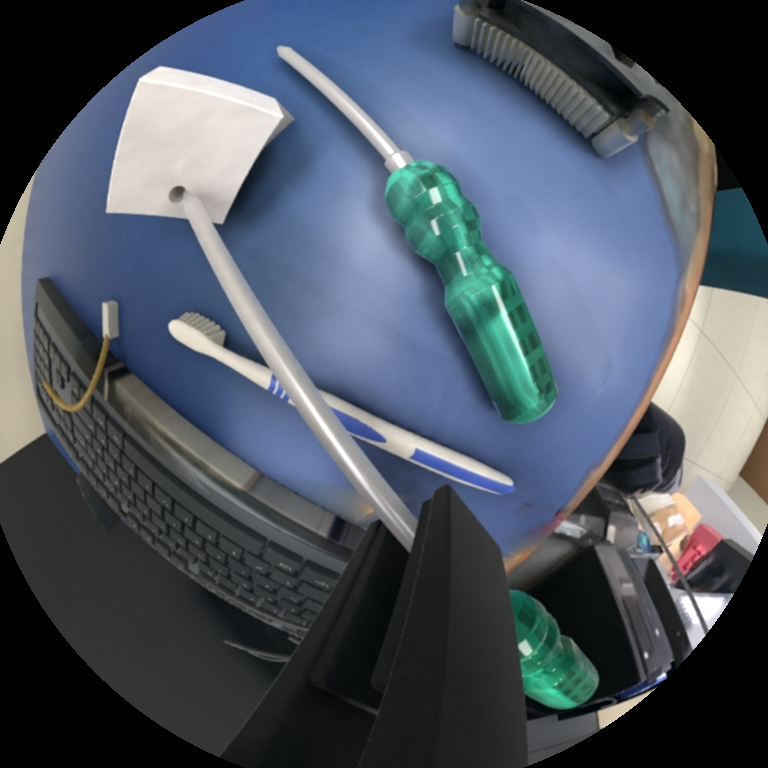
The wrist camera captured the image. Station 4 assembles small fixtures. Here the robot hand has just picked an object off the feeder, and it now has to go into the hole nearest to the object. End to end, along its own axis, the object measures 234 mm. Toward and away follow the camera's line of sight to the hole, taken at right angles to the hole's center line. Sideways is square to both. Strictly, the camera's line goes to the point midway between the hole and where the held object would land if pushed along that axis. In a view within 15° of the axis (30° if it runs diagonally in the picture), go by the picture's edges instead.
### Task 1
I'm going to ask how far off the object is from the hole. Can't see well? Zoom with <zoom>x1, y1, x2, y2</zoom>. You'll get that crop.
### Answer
<zoom>150, 170, 250, 270</zoom>
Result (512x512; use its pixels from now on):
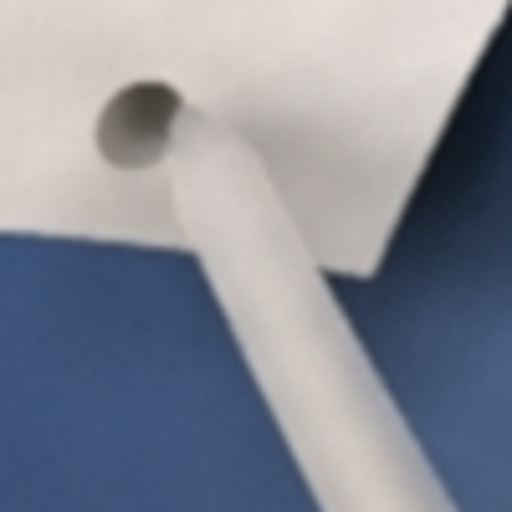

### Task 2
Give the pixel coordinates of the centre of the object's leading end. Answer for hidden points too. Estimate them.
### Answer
(184, 117)

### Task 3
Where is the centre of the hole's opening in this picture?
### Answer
(140, 125)

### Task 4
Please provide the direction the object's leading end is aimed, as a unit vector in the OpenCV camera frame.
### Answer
[-0.61, -0.79, 0.06]

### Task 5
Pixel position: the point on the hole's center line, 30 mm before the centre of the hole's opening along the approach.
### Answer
(95, 407)

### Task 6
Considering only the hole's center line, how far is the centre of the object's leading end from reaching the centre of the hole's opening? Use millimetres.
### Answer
1.5 mm

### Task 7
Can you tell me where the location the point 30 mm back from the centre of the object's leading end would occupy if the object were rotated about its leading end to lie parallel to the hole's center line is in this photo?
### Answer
(147, 401)

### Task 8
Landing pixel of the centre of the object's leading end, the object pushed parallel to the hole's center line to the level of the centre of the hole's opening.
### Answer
(186, 106)

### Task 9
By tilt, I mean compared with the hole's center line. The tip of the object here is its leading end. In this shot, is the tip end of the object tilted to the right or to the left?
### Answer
It's tilted to the left.

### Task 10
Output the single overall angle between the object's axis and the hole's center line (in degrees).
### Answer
18 deg
